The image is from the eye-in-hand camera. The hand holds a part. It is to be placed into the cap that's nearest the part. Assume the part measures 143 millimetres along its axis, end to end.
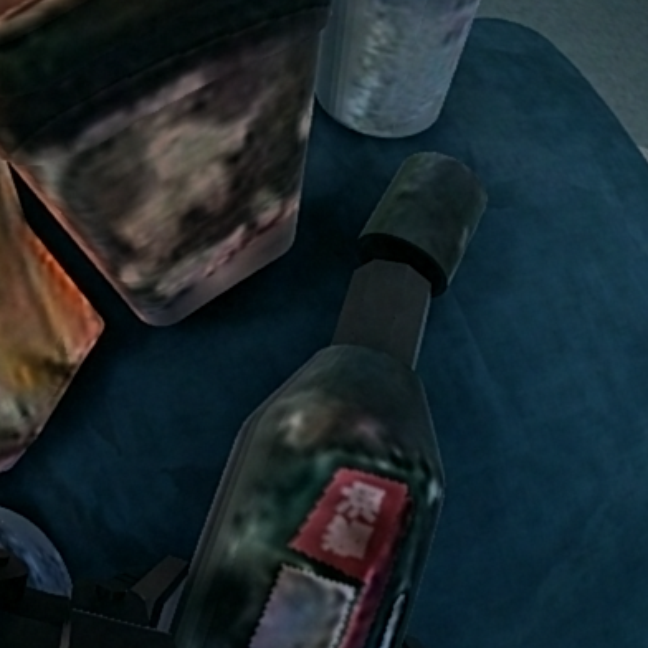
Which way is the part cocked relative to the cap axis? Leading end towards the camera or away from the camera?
Away
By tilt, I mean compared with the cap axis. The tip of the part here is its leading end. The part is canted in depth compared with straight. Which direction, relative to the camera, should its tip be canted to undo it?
Toward the camera
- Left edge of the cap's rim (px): (361, 245)
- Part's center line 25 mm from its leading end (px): (371, 362)
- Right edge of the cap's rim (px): (439, 288)
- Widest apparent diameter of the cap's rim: 88 px
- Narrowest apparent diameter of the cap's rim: 42 px
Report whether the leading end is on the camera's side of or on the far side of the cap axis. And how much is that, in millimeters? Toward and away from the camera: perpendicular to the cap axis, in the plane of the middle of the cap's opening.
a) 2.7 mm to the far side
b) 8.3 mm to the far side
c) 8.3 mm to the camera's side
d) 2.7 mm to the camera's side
a
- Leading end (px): (392, 285)
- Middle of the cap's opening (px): (400, 266)
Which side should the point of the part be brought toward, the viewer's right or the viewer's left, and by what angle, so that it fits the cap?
The viewer's right, 9.9°
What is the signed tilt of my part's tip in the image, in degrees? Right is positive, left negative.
-9.9°
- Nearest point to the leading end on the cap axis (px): (393, 280)
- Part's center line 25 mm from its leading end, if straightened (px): (352, 361)
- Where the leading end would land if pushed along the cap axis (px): (400, 271)
